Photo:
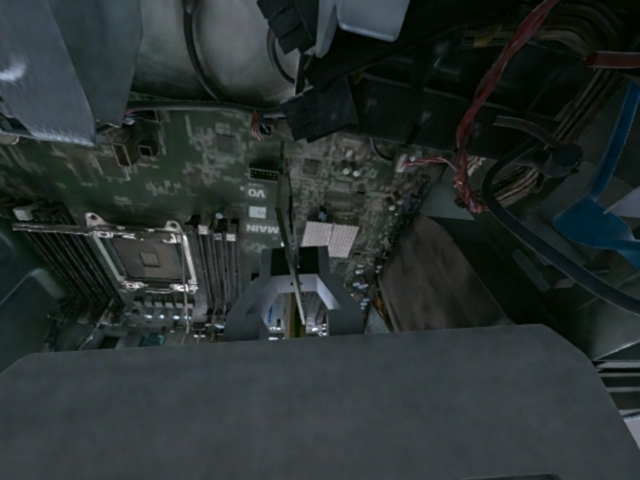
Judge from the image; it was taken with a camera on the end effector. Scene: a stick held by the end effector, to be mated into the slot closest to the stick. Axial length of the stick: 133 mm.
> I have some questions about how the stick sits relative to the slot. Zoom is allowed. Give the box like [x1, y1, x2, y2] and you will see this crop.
[250, 160, 480, 390]
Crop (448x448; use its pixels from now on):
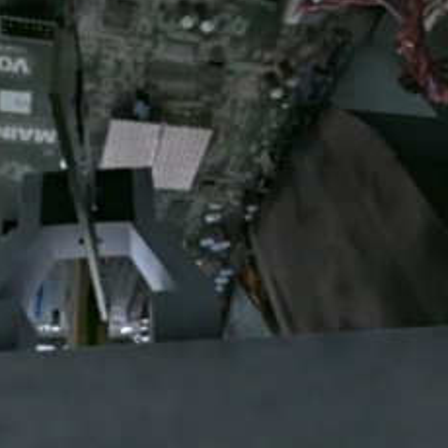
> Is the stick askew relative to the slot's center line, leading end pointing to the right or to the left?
right
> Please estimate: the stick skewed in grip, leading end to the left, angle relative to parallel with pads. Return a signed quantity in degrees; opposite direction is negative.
0
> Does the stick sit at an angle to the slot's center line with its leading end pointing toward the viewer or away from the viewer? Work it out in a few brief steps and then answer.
Leading end at (105, 280)
50 mm back along its center line: (95, 228)
If it were straight, that would be at (129, 196)
The difference has a component of 34.3 px toward the viewer
At about 2.44 px/mm, that's 34.3 / 2.44 = 14.1 mm
Its tail end leans asin(14.1 / 50) = 16° that way, so its leading end points away from the viewer
Final answer: away
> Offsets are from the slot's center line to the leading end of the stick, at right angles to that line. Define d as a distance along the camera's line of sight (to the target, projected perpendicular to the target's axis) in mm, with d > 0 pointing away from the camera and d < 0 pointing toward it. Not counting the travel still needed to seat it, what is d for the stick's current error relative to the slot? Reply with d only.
-2.6
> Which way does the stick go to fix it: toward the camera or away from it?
Away from the camera, 2.6 mm.
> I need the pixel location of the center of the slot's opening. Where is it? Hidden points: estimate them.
(92, 315)
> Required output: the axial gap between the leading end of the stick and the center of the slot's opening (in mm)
33.3 mm
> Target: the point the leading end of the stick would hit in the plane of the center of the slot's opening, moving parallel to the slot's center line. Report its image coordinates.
(93, 321)
